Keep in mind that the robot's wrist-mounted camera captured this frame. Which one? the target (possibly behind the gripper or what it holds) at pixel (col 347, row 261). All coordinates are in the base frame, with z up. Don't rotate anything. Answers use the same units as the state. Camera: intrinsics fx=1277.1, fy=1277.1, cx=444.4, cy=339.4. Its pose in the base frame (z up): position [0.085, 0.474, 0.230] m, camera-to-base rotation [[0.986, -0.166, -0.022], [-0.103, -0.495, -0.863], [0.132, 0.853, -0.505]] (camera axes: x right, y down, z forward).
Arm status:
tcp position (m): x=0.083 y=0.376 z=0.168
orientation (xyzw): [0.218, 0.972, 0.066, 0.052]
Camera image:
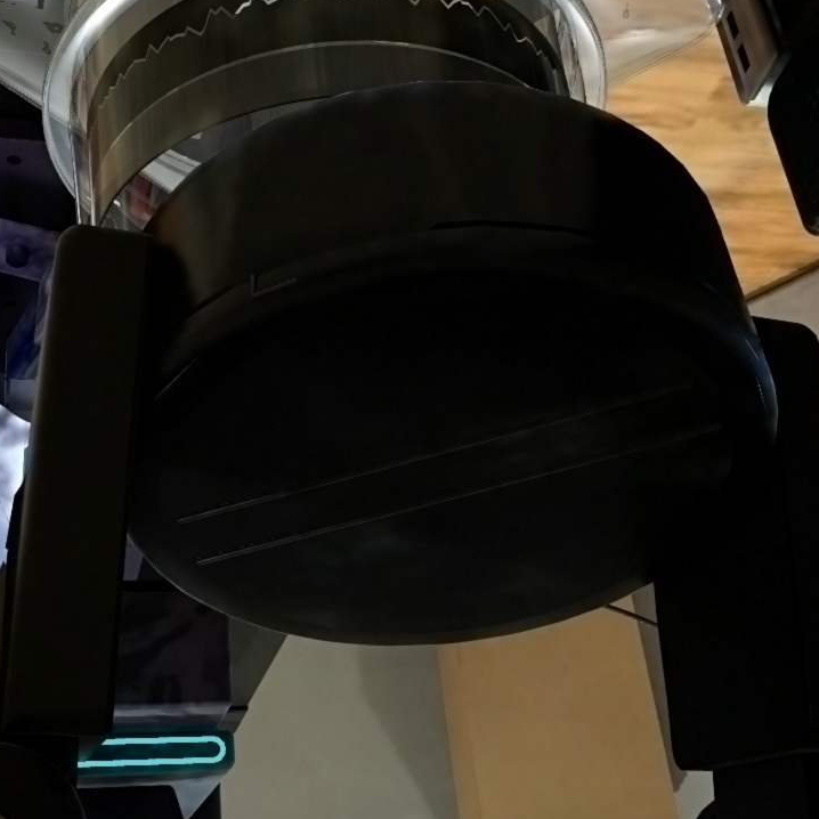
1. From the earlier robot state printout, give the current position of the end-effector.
x=0.083 y=0.376 z=0.168
